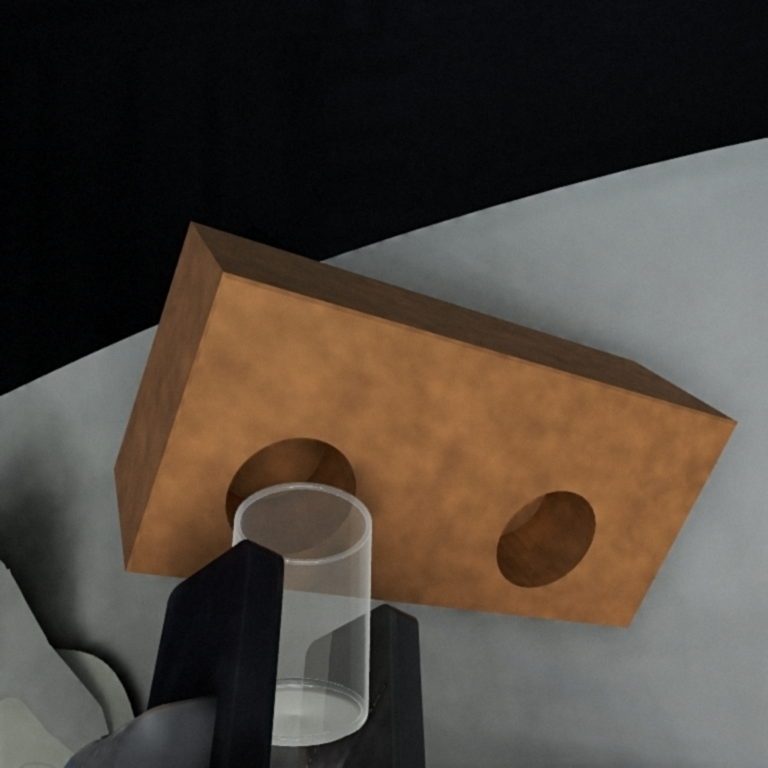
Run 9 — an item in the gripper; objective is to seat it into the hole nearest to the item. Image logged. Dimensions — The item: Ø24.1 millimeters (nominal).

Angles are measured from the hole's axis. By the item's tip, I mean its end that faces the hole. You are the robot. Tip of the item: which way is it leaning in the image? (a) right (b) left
a

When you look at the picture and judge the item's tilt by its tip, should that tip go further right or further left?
The tip should go further left.

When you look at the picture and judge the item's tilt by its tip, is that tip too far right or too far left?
The tip is too far right.

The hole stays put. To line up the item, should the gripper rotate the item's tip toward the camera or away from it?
Rotate the tip 16° away from the camera.

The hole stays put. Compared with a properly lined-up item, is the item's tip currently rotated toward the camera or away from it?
The tip is rotated 16° toward the camera.
